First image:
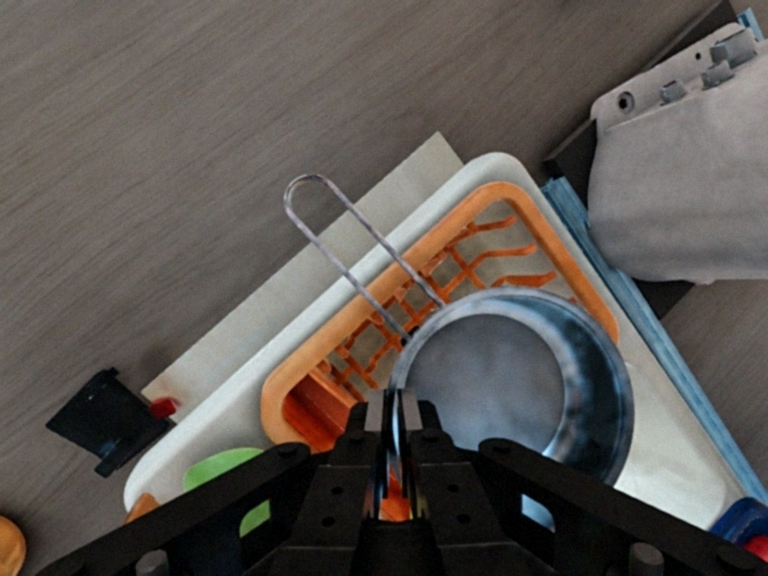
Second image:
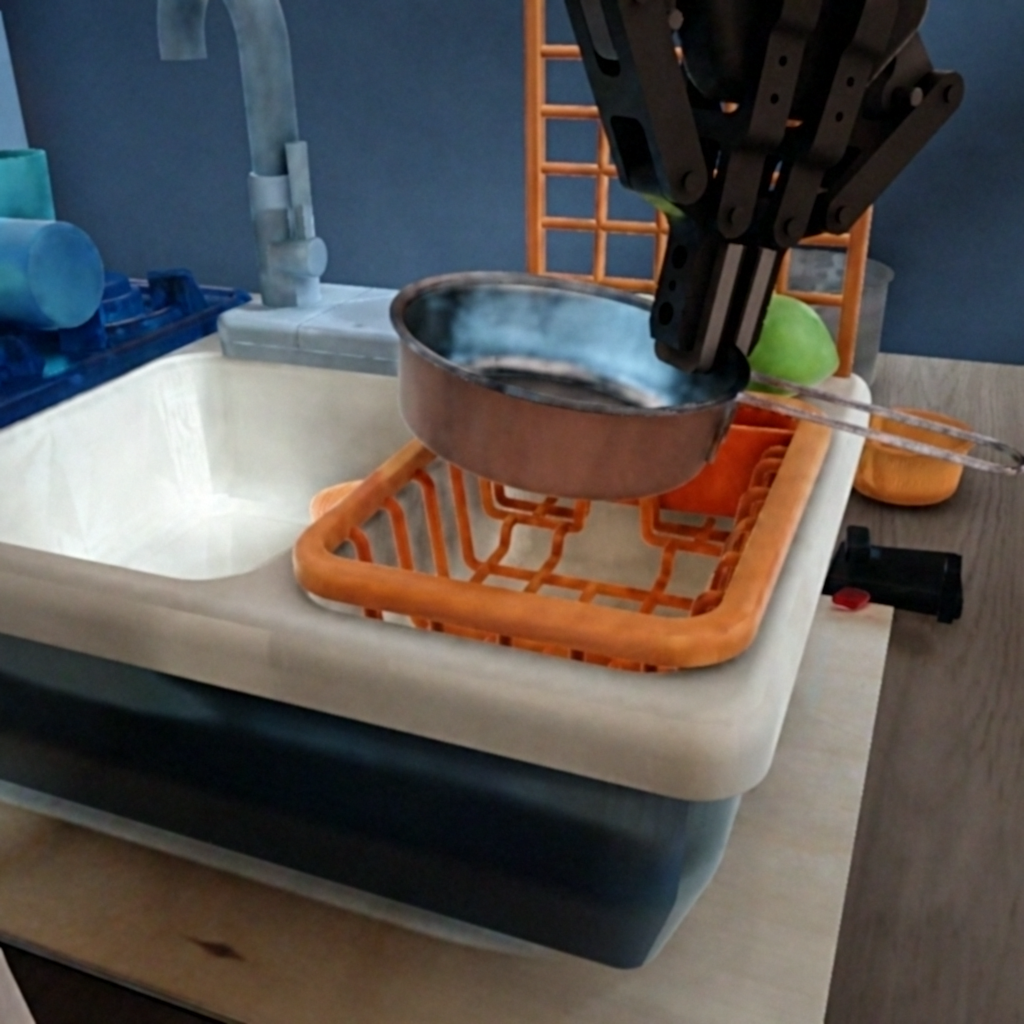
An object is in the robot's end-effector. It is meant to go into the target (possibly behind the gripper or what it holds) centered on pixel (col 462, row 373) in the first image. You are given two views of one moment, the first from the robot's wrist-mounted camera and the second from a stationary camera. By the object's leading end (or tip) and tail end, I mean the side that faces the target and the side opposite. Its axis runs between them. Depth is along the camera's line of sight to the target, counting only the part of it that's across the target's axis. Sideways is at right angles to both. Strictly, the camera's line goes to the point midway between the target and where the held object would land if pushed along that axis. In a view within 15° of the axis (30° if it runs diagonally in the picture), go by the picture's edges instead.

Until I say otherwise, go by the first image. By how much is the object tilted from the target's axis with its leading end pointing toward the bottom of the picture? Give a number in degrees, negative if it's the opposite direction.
1

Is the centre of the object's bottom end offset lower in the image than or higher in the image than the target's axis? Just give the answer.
Lower

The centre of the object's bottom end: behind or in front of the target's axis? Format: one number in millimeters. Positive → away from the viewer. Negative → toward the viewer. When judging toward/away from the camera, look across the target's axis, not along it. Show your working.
The first image: leading end at [485, 396], target at [462, 373]
The second image: leading end at [551, 430], target at [586, 466]
Let g be the gap along the axis, d the offset away from the first image's camera, and s the offset downward in the first image
s ≈ 2.3 mm
In the first image it looks 13.9 mm out along the axis: 0.51 g + 0.86 d - 0.01 s = 13.9
In the second image it looks 10.3 mm out along the axis: 0.92 g + 0.05 d + 0.39 s = 10.3
Solving: g = 9.7 mm, d = 10.5 mm
So: 10.5

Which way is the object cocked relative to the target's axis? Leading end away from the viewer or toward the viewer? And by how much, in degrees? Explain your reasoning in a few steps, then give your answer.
If it were straight, the object would be seen about 35° from end-on
It's seen about 24° from end-on
Its tail end leans 35 - 24 = 11° toward the viewer, so its leading end points away from the viewer
So: 11° away
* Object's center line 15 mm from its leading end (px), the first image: [498, 405]
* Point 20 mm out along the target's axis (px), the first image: [483, 388]
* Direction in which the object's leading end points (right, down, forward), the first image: [-0.11, 0.02, 0.99]
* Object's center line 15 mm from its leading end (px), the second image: [561, 381]
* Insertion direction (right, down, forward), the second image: [0.02, 0.90, 0.44]
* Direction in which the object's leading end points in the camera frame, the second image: [-0.16, 0.86, 0.48]
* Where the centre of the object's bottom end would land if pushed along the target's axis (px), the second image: [551, 461]
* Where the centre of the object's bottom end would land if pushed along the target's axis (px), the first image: [475, 388]

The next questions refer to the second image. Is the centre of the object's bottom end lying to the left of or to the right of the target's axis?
Left

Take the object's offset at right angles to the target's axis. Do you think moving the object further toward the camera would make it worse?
No

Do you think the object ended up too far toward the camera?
No
